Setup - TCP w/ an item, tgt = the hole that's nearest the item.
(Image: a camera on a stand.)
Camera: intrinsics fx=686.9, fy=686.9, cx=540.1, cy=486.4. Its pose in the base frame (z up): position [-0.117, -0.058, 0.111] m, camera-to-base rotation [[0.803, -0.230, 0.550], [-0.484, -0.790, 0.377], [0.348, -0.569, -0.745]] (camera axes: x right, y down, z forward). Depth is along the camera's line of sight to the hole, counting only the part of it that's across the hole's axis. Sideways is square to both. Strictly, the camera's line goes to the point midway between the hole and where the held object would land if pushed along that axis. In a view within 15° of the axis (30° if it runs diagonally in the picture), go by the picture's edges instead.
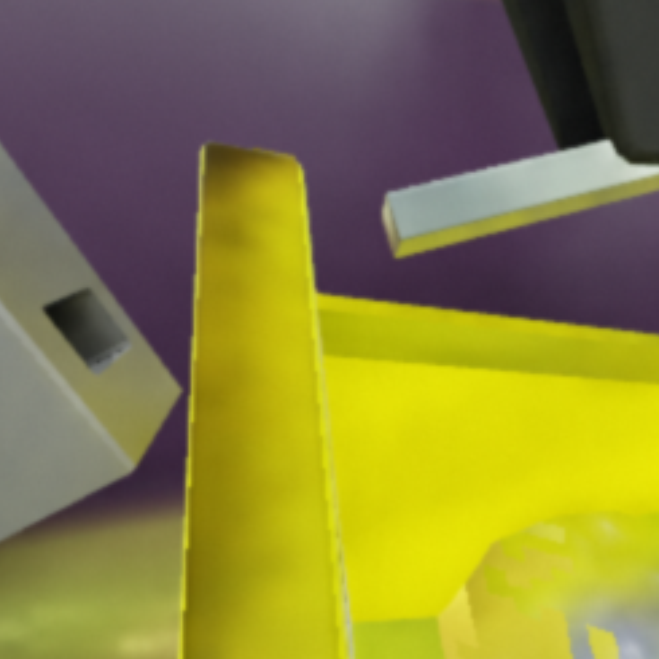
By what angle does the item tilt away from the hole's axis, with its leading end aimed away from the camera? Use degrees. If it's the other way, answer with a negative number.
-1
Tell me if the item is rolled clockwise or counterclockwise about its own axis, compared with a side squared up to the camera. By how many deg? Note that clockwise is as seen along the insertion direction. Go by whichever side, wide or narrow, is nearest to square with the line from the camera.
Clockwise, 9°
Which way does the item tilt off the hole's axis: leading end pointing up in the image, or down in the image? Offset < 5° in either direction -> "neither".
Up
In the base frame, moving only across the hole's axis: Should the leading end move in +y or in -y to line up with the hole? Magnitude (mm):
+y, 2 mm
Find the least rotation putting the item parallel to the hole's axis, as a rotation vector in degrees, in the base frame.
[-4, -9, 6]
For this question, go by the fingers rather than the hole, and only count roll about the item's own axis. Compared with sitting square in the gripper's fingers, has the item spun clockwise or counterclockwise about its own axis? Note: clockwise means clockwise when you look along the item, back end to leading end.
Clockwise
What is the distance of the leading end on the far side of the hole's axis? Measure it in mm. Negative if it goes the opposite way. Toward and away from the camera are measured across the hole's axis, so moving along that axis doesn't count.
1
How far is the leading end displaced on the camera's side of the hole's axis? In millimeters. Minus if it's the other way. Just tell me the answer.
-1
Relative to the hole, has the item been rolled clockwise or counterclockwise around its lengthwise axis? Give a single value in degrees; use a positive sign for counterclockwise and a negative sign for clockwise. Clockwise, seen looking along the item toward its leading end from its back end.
-12
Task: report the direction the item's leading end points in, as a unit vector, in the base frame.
[-0.92, 0.13, -0.36]
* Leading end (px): (390, 228)
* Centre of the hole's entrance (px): (92, 328)
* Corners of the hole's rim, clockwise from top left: (40, 307), (89, 286), (133, 345), (96, 377)
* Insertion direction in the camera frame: [-0.87, 0.49, -0.10]
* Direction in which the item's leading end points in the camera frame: [-0.93, 0.32, -0.19]
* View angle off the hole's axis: 73°
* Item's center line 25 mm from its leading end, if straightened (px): (594, 126)
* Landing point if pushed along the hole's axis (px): (122, 363)
